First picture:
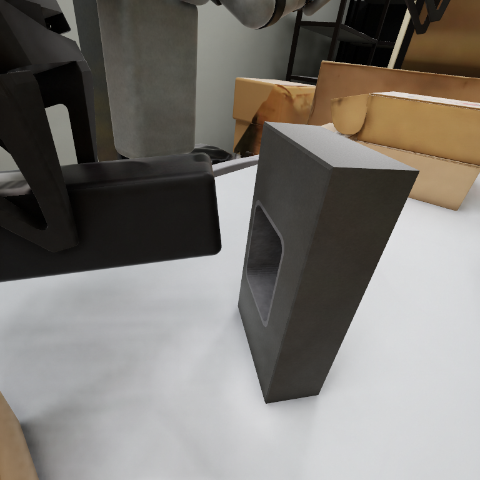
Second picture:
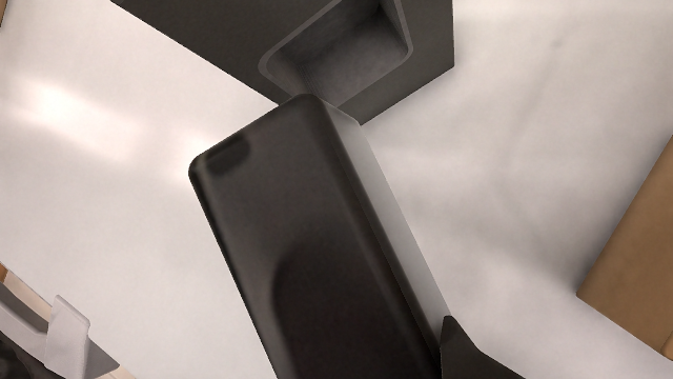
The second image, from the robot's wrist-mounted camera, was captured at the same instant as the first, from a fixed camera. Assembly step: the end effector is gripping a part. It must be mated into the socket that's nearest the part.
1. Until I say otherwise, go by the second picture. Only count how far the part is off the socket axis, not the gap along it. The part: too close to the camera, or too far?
Too close

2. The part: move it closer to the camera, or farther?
Farther

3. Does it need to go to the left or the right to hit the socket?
right

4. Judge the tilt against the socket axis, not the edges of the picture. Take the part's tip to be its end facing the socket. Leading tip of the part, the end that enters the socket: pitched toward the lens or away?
Toward the lens

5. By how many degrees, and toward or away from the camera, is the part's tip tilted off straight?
10 degrees, toward the camera.
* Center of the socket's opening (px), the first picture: (261, 261)
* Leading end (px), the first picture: (216, 202)
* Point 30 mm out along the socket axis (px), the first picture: (209, 264)
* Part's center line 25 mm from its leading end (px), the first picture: (173, 206)
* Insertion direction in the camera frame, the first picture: [0.97, -0.02, 0.23]
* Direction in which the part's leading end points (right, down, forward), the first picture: [0.99, -0.12, 0.10]
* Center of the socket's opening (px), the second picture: (345, 59)
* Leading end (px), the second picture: (279, 135)
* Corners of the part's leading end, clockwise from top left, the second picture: (180, 162), (302, 84), (351, 115), (266, 164)
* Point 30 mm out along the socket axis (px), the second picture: (382, 122)
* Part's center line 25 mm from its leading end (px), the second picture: (312, 204)
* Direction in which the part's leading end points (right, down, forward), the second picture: [-0.43, -0.90, 0.07]
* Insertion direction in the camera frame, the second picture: [-0.43, -0.87, 0.24]
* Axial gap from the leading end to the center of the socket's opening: 23.6 mm
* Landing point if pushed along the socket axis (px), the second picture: (252, 78)
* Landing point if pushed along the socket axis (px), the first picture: (253, 202)
